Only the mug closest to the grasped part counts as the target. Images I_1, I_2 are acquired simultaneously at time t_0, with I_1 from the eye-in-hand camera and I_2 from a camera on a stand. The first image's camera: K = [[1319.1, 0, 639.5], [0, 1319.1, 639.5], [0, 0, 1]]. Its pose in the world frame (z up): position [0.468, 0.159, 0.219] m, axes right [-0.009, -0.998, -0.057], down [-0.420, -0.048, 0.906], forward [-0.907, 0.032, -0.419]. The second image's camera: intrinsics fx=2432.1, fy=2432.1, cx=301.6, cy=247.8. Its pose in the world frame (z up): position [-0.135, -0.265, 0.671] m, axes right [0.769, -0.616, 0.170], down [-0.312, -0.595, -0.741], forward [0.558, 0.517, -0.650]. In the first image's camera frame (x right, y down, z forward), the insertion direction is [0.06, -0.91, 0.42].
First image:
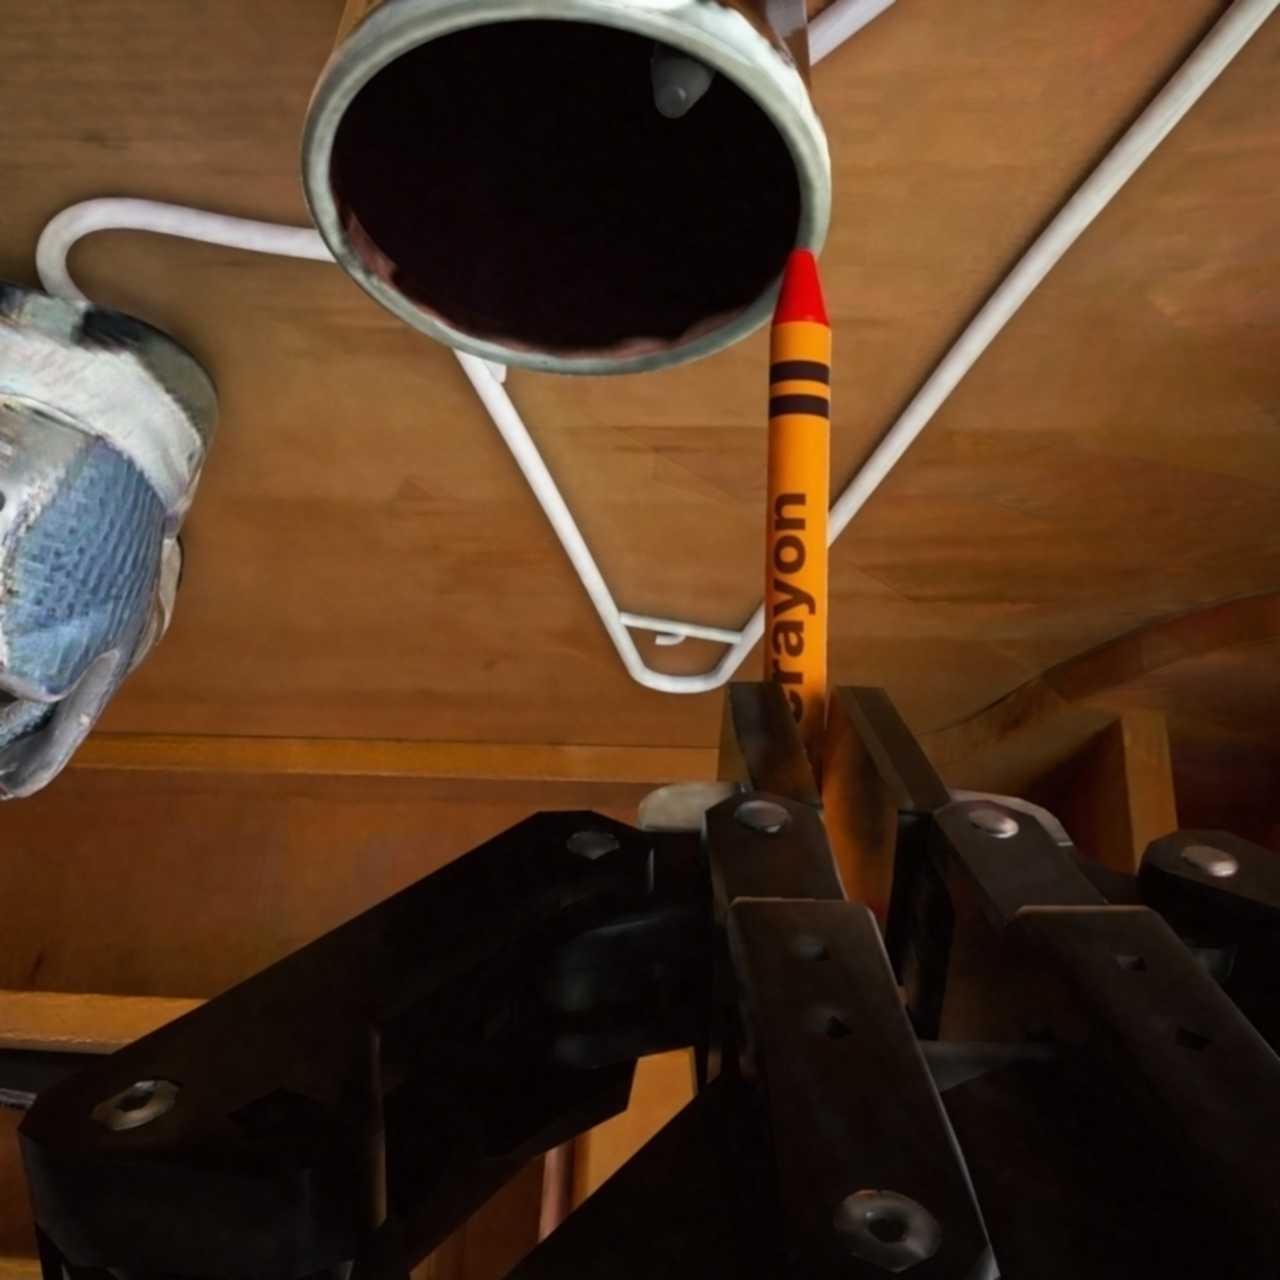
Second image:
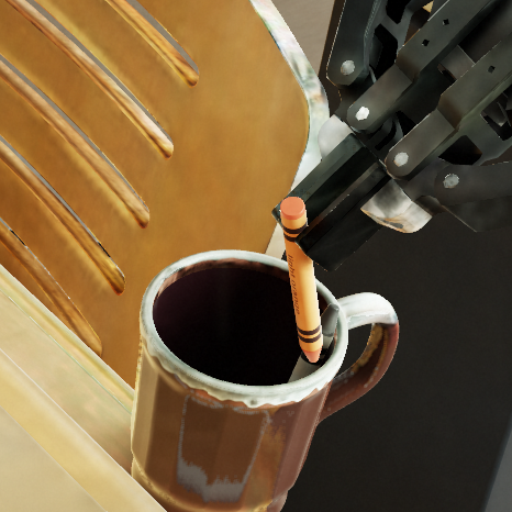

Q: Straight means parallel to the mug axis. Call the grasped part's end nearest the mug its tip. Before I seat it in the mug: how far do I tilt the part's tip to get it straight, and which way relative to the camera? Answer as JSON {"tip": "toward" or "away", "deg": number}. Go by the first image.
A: {"tip": "away", "deg": 19}

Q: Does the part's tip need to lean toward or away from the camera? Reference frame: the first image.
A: It needs to lean away from the camera.

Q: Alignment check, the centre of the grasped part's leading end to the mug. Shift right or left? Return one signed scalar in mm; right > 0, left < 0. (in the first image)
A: -33

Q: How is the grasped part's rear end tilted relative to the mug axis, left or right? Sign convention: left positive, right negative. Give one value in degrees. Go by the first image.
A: -2

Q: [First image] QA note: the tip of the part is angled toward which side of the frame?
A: Left

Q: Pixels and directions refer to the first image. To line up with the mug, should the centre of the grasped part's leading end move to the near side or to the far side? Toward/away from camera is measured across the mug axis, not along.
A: far side

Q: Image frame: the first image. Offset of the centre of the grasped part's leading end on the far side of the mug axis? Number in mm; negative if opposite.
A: -4

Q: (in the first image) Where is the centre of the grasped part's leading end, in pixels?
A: [801, 251]

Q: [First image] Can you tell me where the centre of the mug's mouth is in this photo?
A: [564, 222]

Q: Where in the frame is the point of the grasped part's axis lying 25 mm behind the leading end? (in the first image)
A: [798, 431]

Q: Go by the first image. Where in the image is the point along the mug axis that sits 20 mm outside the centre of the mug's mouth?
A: [552, 336]

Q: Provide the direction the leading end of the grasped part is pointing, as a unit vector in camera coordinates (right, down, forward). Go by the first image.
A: [0.03, -0.99, 0.10]

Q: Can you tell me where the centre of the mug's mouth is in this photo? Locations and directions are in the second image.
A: [245, 317]

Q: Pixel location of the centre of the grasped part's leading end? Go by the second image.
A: [313, 359]

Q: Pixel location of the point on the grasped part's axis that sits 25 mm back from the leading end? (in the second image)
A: [308, 319]

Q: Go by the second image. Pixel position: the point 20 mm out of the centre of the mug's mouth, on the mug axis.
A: [254, 276]

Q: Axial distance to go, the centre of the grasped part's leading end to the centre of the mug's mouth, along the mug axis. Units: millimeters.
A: 6 mm

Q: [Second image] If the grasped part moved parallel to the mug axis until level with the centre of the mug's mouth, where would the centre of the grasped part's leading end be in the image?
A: [310, 372]

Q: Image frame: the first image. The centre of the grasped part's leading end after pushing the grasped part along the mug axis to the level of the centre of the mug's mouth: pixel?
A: [801, 215]
